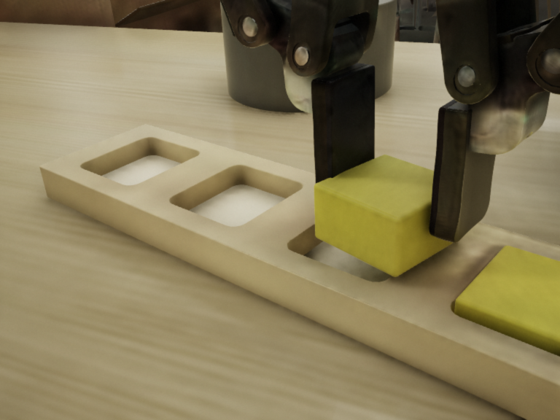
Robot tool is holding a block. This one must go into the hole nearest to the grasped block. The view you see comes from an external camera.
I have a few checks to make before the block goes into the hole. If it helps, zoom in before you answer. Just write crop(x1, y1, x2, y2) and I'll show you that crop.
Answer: crop(200, 90, 510, 400)
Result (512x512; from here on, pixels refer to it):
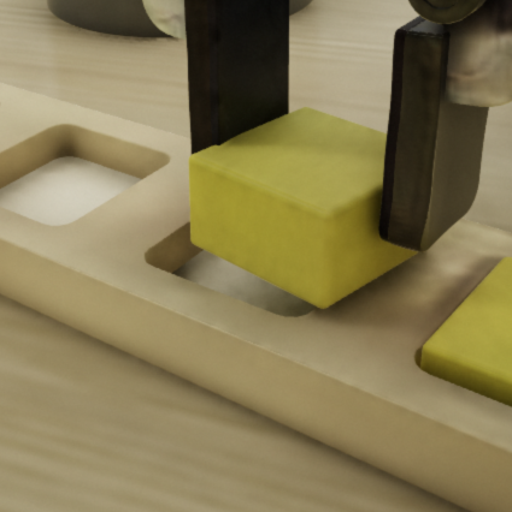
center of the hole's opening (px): (271, 242)
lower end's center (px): (312, 244)
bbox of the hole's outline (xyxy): [134, 178, 405, 323]
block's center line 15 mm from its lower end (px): (314, 166)
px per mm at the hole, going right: 5.7
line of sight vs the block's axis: 60 degrees
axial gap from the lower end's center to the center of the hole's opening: 0.1 cm
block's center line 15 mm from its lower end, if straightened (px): (314, 167)
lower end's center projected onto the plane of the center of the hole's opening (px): (311, 251)
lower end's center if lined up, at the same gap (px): (271, 235)
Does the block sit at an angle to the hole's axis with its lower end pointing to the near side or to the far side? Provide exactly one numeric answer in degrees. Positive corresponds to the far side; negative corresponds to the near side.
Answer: -1
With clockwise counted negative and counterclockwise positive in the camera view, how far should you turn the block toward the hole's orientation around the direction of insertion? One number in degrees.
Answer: +10°
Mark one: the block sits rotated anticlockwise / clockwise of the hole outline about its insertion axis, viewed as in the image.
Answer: clockwise
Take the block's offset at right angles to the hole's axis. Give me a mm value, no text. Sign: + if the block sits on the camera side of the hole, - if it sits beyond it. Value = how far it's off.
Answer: 3
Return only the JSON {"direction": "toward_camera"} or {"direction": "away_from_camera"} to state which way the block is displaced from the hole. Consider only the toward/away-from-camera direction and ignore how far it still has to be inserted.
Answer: {"direction": "toward_camera"}
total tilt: 1 degree
